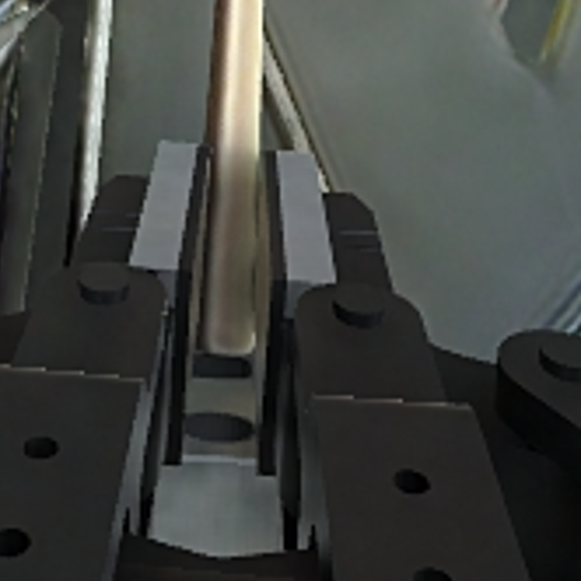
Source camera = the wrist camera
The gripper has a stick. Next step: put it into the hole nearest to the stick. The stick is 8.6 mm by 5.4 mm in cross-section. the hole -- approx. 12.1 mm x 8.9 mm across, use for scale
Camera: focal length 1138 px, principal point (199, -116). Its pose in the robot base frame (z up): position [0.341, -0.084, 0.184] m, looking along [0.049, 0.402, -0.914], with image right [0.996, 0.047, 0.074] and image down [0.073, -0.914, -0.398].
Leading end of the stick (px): (220, 351)
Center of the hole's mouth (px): (207, 366)
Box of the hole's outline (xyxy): [161, 354, 253, 379]
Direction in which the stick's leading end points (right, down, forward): [-0.07, 0.98, -0.17]
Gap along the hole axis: 2.7 mm
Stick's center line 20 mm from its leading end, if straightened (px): (230, 196)

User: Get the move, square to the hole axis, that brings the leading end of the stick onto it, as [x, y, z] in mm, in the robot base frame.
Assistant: [-1.5, 0.6, -1.9]

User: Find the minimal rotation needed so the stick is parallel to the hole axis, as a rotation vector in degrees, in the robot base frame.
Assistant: [4, 0, 0]

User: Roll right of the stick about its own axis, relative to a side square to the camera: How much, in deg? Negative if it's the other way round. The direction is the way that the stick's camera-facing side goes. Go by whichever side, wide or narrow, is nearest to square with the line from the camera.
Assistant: -7

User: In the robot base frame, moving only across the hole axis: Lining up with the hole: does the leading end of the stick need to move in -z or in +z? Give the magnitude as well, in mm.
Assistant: 1.9 mm -z

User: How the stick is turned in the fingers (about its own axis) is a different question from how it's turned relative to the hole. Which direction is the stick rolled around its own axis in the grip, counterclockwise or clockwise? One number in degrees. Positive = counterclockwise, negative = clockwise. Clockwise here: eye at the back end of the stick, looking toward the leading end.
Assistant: -7

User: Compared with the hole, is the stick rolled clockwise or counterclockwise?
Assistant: Clockwise

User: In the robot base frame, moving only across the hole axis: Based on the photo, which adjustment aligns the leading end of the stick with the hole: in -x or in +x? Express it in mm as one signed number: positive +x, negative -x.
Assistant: -1.5

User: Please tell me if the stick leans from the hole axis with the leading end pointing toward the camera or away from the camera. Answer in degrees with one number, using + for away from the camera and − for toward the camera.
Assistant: -4

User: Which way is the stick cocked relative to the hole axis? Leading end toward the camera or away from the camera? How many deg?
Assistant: 4° toward

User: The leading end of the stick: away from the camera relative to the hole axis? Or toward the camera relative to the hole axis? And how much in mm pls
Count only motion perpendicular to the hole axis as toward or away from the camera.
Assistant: 1.8 mm toward
